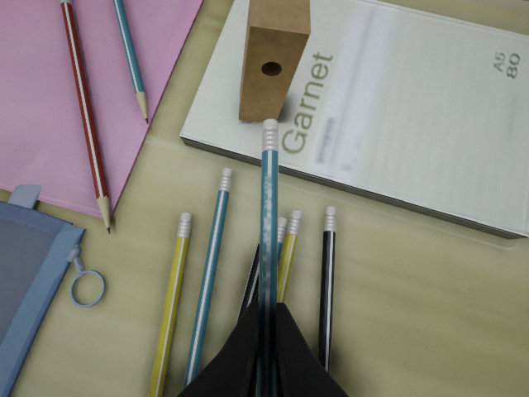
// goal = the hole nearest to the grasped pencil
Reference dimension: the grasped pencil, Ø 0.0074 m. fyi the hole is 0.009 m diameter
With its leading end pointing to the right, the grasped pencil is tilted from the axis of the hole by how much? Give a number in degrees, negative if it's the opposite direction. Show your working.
Leading end at (270, 121)
50 mm back along its center line: (268, 233)
If it were straight, that would be at (269, 233)
The difference has a component of 0.3 px to the left
At about 2.48 px/mm, that's 0.3 / 2.48 = 0.1 mm
Its tail end leans asin(0.1 / 50) = 0° that way
Answer: 0
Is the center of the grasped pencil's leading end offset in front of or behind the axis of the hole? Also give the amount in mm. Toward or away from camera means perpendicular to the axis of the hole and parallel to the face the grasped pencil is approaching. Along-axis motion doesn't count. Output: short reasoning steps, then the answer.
Leading end at (270, 121), hole at (271, 69)
Gap along the axis ≈ 21.8 mm
Pushed straight in, it lands at (271, 79)
Its miss has a component of 9.8 px away from the viewer
Scale that way ≈ 1.49 px/mm
Offset = 9.8 / 1.49 = 6.6 mm
Answer: behind, 6.6 mm
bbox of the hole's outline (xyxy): [261, 61, 281, 76]
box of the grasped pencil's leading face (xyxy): [263, 117, 278, 125]
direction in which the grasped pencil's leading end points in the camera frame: [0.02, -0.97, 0.24]
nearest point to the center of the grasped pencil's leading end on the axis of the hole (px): (271, 113)
